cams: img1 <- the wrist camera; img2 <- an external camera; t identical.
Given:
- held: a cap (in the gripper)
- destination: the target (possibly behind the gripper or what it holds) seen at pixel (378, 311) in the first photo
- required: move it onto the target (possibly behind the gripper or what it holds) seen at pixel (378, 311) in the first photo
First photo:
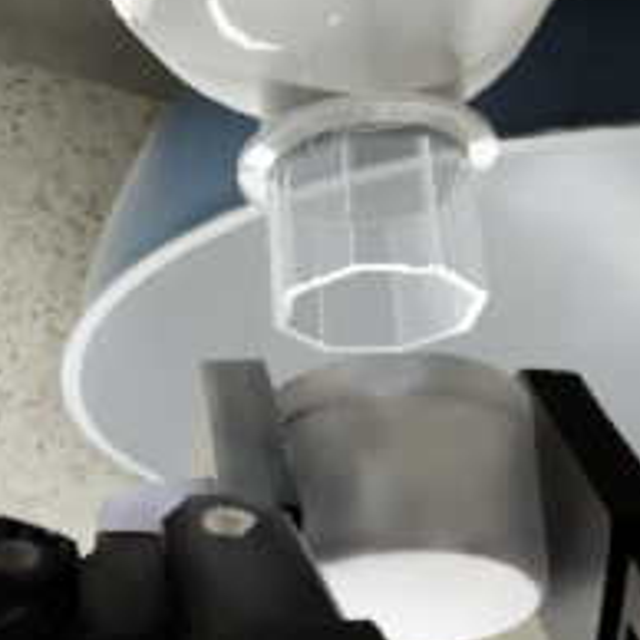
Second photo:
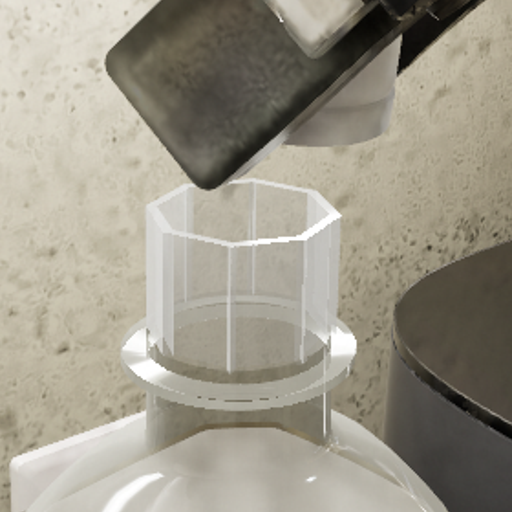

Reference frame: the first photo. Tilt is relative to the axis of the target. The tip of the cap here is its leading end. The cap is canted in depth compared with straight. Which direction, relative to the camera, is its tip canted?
Away from the camera

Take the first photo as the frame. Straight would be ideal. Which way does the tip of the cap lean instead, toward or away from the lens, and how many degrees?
Away from the lens, 8°

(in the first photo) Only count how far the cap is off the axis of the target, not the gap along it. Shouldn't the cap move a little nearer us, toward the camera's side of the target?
No
